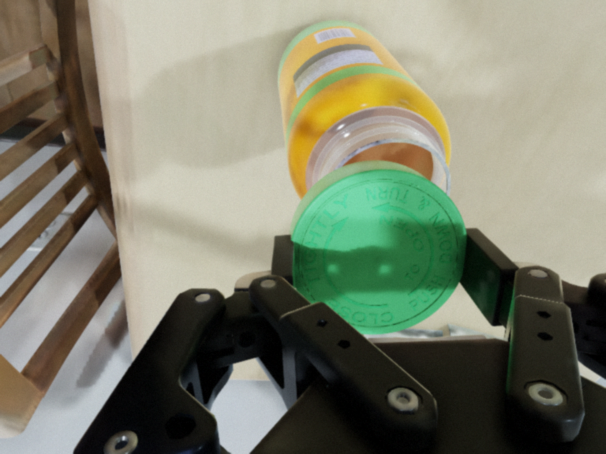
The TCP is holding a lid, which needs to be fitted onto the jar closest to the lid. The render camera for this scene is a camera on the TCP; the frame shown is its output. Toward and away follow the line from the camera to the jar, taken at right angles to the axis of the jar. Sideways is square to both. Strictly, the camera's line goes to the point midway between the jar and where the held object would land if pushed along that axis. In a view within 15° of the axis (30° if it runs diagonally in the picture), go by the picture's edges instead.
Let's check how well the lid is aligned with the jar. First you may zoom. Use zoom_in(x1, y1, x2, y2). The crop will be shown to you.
zoom_in(200, 100, 520, 420)
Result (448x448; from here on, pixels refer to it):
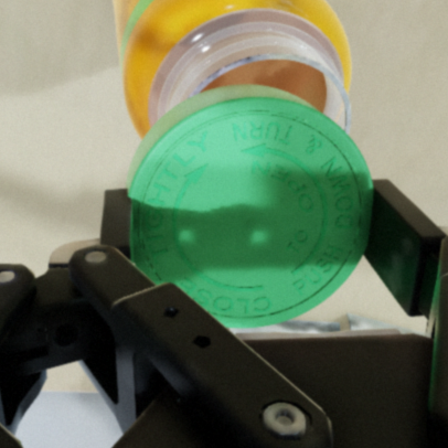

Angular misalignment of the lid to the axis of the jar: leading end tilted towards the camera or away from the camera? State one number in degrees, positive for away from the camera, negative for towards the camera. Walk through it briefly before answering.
Leading end at [238, 197]
10 mm back along its center line: [244, 210]
If it were straight, that would be at [245, 219]
The difference has a component of 8.2 px towards the camera
At about 2.46 px/mm, that's 8.2 / 2.46 = 3.3 mm
Its rear end leans asin(3.3 / 10) = 19° that way, so its leading end points away from the camera
=> 19

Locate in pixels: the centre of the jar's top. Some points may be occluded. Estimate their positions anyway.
[261, 138]

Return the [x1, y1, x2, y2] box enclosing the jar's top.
[171, 55, 351, 205]

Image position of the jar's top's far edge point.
[282, 200]

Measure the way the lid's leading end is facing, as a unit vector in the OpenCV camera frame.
[-0.02, -0.32, 0.95]

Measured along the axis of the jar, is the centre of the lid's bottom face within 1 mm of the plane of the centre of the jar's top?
No

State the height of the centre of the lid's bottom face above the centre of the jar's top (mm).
25.4 mm

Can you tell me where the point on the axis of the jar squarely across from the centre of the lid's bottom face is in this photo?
[281, 185]

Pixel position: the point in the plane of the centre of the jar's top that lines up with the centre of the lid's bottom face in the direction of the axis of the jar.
[223, 149]
